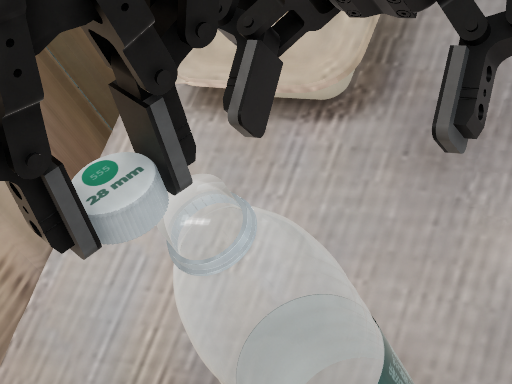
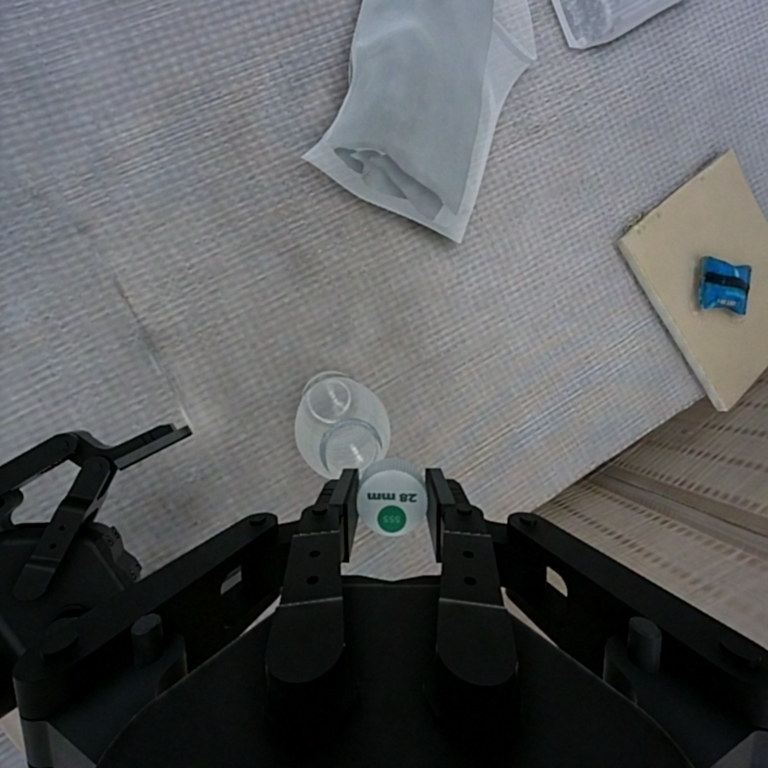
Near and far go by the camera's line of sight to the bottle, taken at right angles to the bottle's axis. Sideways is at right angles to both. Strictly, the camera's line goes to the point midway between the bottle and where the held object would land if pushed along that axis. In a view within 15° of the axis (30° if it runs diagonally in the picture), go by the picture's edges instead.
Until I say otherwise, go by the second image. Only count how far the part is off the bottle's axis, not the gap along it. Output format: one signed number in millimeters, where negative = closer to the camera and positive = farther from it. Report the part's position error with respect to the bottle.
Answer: 20.2
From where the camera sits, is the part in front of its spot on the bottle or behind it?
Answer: behind
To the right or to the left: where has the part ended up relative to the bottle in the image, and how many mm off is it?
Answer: To the right, 7.5 mm
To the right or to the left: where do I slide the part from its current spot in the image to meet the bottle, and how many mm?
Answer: To the left, 7.5 mm
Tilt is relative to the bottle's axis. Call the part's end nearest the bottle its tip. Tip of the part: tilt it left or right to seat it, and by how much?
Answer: Left by 13.1°
